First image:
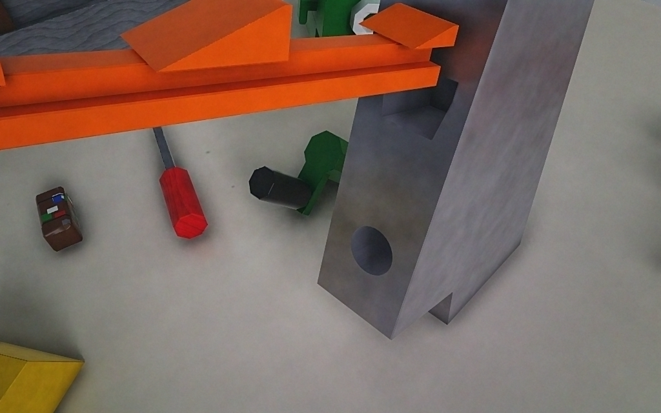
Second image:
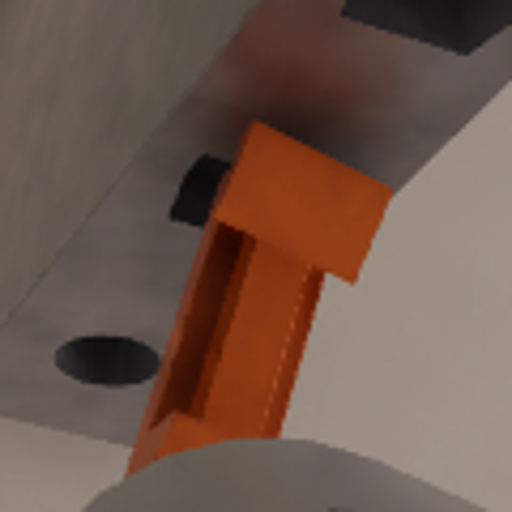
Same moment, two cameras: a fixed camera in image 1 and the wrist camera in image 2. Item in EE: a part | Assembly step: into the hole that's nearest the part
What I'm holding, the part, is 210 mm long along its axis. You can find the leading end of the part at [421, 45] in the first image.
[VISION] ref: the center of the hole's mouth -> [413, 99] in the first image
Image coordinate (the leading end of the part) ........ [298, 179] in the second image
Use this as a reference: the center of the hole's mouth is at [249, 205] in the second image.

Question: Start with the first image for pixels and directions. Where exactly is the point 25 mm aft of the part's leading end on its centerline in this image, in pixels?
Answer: [339, 52]

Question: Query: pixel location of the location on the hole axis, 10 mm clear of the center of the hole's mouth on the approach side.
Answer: [392, 103]

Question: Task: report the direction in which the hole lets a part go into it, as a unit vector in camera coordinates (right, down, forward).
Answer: [0.67, -0.27, 0.70]

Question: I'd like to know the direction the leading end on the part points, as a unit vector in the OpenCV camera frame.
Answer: [0.82, -0.23, 0.53]

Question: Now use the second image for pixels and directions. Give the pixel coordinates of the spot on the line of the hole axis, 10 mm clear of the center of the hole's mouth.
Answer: [247, 268]

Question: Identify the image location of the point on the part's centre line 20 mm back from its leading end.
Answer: [260, 309]

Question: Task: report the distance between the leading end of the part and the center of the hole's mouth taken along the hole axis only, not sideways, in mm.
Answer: 4.2 mm

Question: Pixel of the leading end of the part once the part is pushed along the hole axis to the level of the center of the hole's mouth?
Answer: [299, 152]

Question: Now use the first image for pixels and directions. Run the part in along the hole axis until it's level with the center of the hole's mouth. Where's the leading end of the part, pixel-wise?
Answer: [430, 44]

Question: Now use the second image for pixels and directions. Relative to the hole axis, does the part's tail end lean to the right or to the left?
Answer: left

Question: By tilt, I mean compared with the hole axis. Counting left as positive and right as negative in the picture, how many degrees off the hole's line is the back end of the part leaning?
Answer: 13°

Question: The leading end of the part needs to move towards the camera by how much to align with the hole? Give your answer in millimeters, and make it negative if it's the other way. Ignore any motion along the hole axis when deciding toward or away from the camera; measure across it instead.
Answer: -13.0

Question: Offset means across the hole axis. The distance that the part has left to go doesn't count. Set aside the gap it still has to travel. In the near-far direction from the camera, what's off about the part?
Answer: It's too near the camera.

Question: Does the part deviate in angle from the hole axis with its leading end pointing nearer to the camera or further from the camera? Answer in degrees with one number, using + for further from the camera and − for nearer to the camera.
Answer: +1

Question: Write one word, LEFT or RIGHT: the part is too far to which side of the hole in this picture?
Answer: RIGHT

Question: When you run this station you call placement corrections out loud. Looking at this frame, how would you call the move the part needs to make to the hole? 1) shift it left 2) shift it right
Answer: 1
